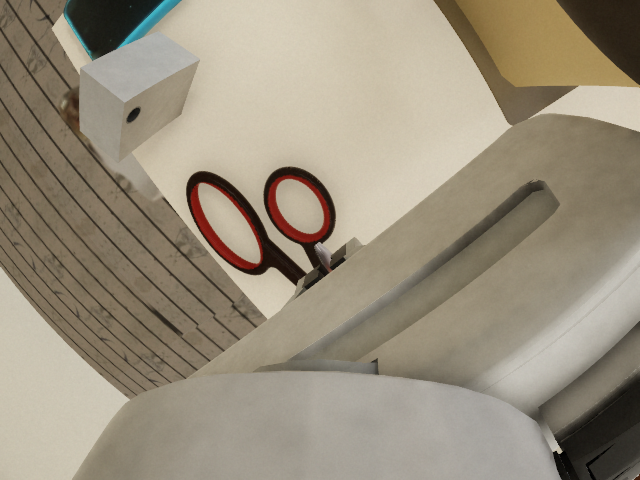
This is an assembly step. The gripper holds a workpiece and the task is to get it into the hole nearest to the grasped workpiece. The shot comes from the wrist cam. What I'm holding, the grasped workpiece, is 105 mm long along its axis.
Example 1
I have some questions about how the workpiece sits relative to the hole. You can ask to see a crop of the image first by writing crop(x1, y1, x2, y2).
crop(40, 0, 370, 330)
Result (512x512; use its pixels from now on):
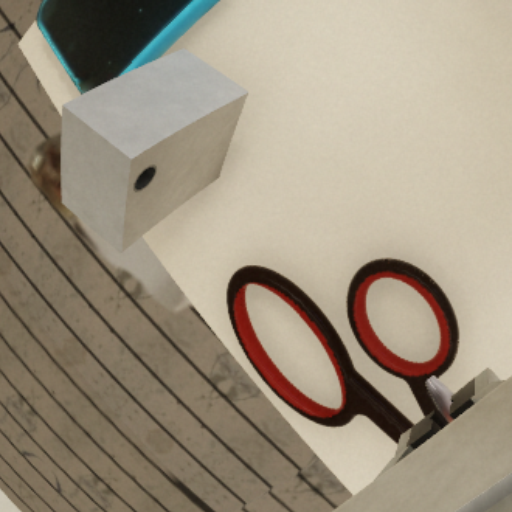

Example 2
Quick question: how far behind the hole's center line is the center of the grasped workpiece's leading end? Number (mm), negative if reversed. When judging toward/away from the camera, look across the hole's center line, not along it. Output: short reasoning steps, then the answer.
Leading end at [428, 378], hole at [145, 178]
Gap along the axis ≈ 116.0 mm
Pushed straight in, it lands at [150, 165]
Its miss has a component of 3.4 px toward the viewer
Scale that way ≈ 1.3 px/mm
Offset = 3.4 / 1.3 = 2.6 mm
Answer: -2.6

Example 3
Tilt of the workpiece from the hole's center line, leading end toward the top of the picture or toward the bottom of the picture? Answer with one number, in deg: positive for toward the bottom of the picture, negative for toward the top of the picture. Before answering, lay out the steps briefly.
Leading end at [428, 378]
10 mm back along its center line: [448, 403]
If it were straight, that would be at [453, 397]
The difference has a component of 7.8 px toward the bottom of the picture
At about 3.13 px/mm, that's 7.8 / 3.13 = 2.5 mm
Its tail end leans asin(2.5 / 10) = 14° that way, so its leading end points toward the top of the picture
Answer: -14

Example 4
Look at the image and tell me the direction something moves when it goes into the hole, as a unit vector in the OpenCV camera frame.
[-0.78, -0.60, -0.20]
